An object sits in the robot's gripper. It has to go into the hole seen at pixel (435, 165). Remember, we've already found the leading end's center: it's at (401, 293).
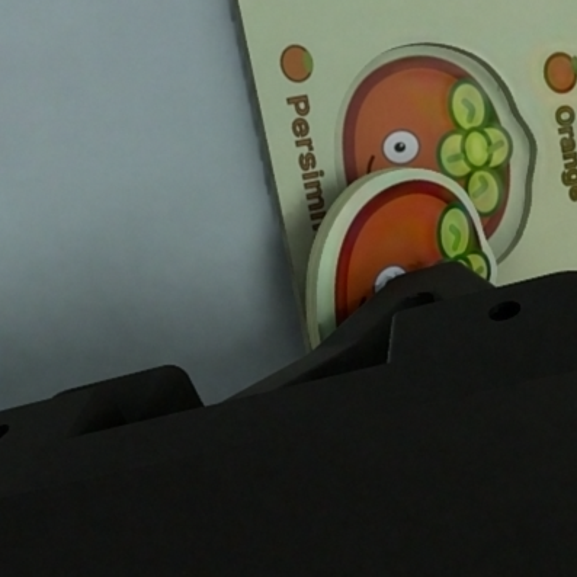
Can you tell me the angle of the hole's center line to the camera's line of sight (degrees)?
21°

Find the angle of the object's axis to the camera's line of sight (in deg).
41°

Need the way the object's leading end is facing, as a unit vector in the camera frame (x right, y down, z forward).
[-0.59, -0.13, 0.79]

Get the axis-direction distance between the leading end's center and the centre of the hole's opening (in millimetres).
13.5 mm

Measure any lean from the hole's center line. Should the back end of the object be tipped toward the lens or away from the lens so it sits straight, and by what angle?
Toward the lens, 21°

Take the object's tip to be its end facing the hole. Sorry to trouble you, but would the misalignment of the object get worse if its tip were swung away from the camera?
No

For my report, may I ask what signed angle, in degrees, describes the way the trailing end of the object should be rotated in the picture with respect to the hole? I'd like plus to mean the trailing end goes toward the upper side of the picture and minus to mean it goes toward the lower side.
+4°

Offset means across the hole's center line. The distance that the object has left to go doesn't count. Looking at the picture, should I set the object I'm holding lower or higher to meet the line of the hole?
higher

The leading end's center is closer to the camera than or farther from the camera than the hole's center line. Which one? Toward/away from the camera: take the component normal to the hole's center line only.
Closer

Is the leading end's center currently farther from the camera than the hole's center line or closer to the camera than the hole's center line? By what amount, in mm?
Closer, 9.9 mm

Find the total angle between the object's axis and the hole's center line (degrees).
22°
